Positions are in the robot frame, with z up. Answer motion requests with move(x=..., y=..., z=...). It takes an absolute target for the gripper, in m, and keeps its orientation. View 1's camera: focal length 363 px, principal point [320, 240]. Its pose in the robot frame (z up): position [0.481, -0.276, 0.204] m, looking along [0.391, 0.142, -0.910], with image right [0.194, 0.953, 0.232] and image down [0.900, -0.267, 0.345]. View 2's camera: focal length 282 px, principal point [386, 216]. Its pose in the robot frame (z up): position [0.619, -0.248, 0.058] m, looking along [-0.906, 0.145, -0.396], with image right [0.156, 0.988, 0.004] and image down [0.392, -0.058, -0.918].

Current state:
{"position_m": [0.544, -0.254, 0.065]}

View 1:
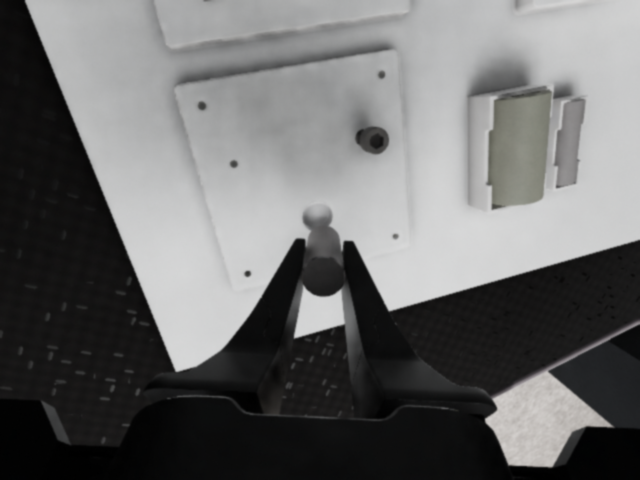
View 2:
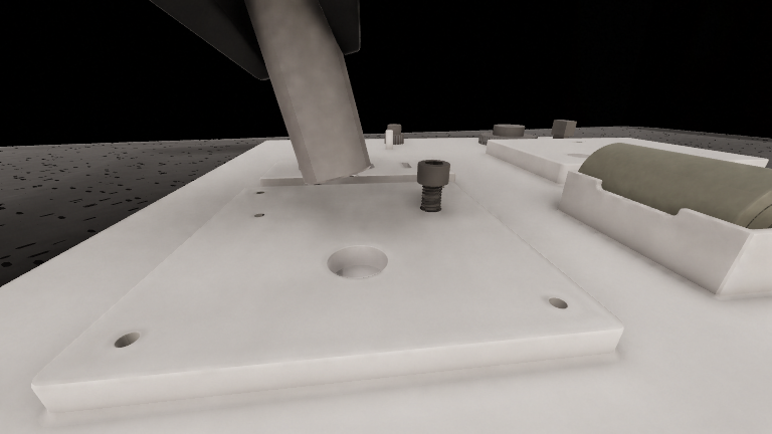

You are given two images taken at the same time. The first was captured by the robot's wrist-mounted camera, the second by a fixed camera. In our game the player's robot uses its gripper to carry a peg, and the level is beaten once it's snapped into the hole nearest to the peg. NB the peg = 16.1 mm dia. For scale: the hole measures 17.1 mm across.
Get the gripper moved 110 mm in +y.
move(x=0.544, y=-0.144, z=0.065)
